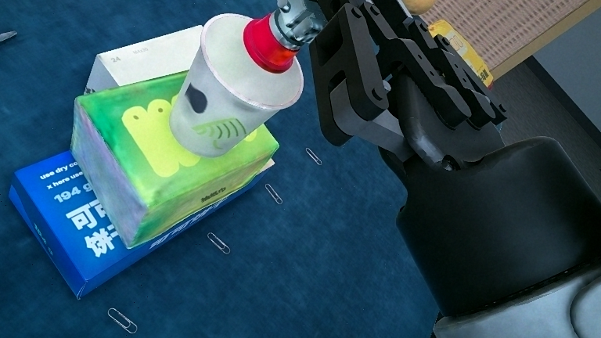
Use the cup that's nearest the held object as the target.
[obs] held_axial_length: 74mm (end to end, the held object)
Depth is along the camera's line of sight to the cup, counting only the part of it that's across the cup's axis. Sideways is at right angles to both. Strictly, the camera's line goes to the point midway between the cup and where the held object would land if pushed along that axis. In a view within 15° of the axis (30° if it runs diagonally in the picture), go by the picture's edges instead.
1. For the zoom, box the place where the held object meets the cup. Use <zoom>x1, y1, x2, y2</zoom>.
<zoom>170, 0, 350, 180</zoom>
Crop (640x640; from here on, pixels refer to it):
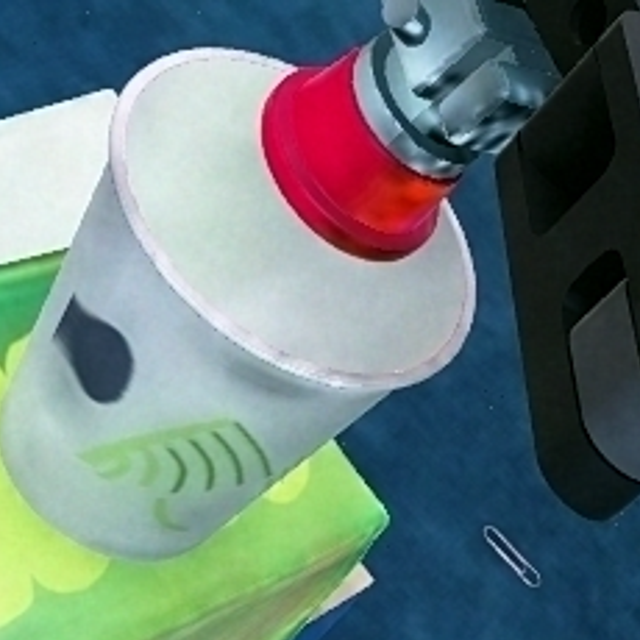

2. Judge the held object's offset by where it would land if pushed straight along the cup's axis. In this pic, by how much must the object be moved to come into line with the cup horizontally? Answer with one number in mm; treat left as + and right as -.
+1 mm

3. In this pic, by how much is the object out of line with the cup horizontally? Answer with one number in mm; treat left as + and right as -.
-1 mm

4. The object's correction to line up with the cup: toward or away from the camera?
Toward

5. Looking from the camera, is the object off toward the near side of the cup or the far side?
Far side

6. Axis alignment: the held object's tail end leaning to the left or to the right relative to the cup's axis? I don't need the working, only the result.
right

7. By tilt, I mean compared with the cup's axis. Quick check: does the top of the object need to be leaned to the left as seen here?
Yes.

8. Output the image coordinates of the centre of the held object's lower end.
[341, 175]

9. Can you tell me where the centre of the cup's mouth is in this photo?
[305, 212]

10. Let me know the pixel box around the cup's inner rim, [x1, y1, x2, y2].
[125, 60, 465, 373]

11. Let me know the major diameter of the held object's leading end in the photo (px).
212 px

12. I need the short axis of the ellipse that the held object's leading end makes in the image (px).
123 px

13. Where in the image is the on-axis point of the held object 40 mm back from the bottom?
[491, 42]

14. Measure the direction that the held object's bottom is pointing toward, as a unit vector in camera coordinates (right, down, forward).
[-0.66, 0.36, 0.67]

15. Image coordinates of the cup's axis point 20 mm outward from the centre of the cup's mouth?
[360, 138]

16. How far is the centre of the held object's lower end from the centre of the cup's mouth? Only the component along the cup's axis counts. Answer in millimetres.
7 mm

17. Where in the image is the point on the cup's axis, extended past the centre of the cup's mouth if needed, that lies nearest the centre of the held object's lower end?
[324, 185]

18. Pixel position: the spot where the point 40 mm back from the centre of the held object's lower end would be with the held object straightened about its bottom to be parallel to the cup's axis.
[462, 14]

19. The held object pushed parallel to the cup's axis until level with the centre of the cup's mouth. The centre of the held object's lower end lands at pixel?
[321, 201]
